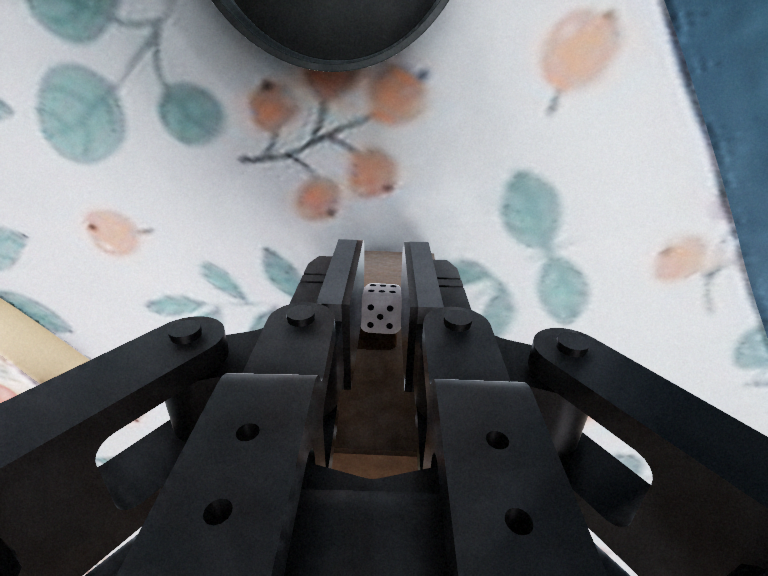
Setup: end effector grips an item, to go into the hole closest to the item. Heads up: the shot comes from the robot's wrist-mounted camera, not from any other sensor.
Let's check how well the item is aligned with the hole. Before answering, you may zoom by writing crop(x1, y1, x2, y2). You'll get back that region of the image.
crop(320, 280, 430, 390)
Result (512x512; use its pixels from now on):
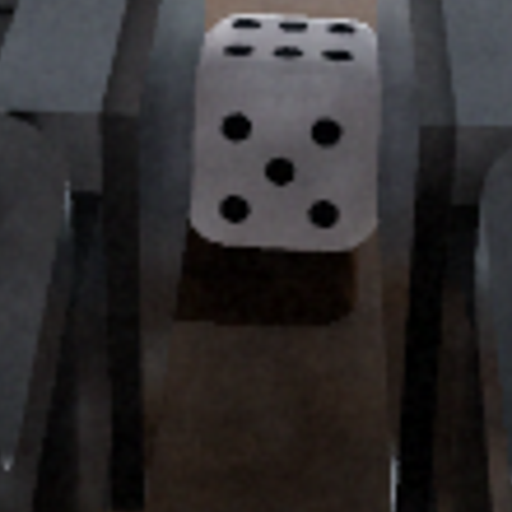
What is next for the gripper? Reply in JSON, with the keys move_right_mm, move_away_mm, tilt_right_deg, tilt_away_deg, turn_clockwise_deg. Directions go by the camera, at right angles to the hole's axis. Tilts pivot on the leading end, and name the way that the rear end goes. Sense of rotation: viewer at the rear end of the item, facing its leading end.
{"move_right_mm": -2.5, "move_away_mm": -0.1, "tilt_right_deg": 0, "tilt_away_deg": -9, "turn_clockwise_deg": -3}
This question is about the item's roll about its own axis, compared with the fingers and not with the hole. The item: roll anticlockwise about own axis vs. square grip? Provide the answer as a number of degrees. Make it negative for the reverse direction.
-4
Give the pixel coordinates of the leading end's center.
[285, 218]
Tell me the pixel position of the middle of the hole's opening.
[245, 254]
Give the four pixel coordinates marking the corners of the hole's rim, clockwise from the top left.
[145, 187], [357, 195], [356, 329], [121, 319]
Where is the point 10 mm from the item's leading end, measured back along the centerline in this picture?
[290, 72]
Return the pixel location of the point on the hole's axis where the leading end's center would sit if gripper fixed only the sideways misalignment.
[246, 218]
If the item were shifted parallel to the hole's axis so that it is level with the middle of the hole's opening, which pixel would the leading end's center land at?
[284, 254]
